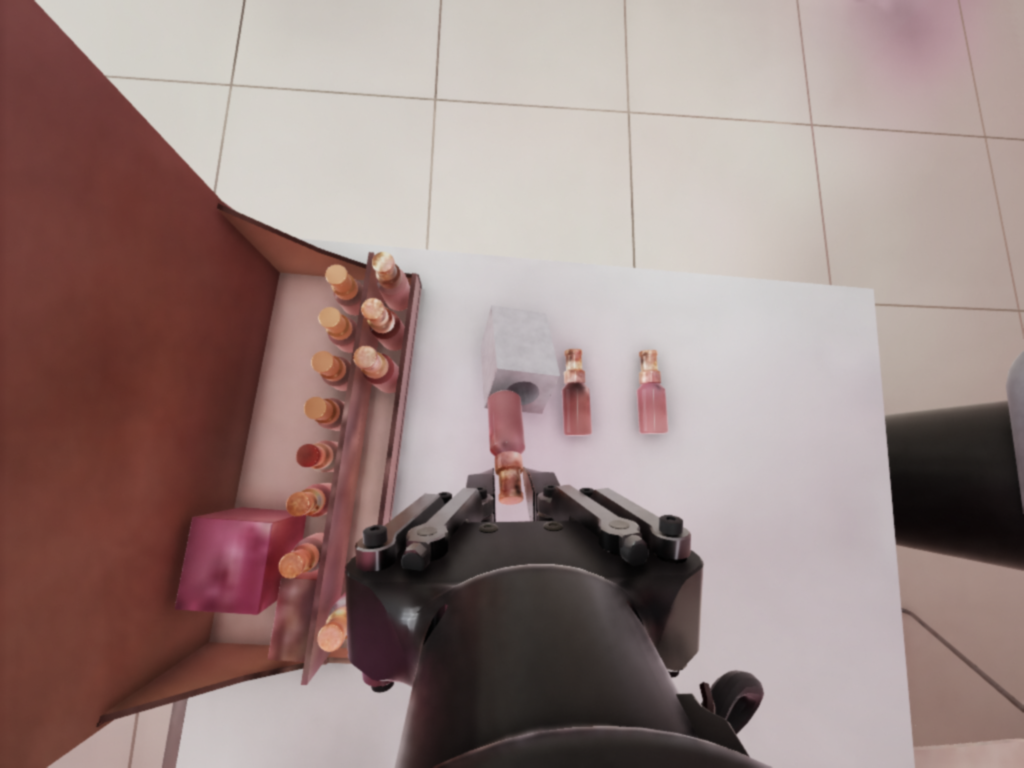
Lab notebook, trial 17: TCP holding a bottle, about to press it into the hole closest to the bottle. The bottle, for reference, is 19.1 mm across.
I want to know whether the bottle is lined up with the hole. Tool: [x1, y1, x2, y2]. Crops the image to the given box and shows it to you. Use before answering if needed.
[430, 360, 600, 530]
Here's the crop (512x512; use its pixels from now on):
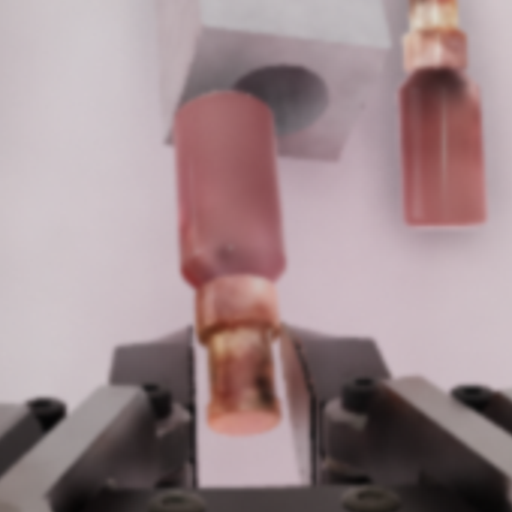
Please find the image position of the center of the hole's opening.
(277, 101)
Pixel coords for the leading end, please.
(222, 114)
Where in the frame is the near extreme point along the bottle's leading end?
(218, 88)
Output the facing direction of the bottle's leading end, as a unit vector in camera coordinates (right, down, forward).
[-0.07, -0.84, 0.54]
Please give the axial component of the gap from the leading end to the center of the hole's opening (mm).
4 mm
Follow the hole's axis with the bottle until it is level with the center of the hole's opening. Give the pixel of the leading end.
(221, 97)
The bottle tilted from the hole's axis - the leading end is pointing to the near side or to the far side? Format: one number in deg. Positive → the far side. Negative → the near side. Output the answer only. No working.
-11
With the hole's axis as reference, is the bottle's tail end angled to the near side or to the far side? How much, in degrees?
far side, 11°
